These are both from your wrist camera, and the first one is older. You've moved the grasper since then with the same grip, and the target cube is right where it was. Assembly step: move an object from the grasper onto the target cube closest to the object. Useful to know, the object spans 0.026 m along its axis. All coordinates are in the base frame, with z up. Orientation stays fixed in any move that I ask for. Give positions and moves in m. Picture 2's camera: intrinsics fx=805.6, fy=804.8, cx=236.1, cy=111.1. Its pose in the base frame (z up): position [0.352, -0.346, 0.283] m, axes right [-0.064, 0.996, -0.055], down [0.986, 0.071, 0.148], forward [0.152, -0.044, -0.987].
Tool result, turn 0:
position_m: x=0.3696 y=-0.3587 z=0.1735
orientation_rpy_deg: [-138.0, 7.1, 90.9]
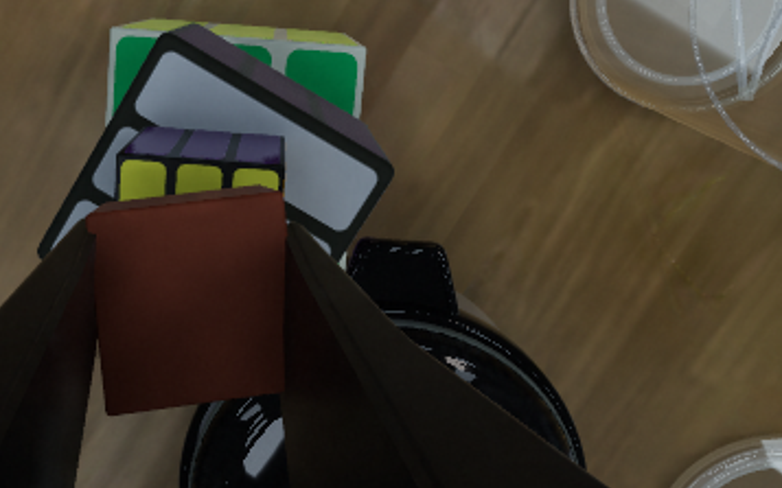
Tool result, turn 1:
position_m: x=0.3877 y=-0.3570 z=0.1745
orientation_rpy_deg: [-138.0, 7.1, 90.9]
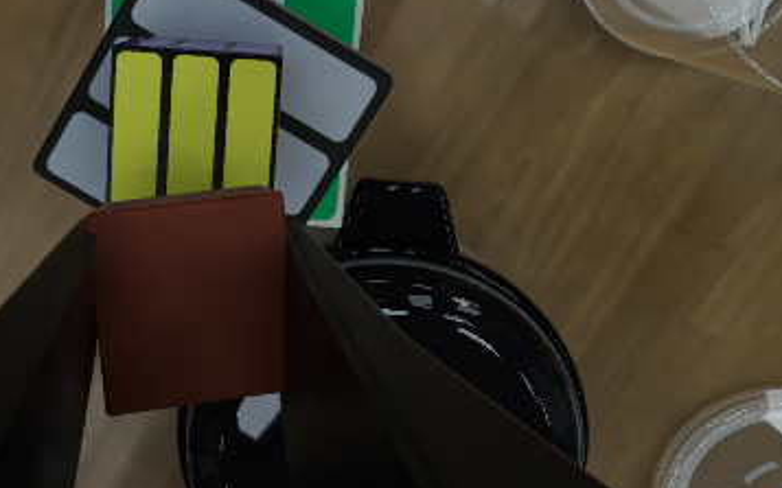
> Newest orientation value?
[-138.0, 7.1, 90.9]

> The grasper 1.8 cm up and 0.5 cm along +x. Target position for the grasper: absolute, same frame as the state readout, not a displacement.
x=0.3927 y=-0.3570 z=0.1925

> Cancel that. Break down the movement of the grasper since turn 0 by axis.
x=0.0181 y=0.0017 z=0.0010
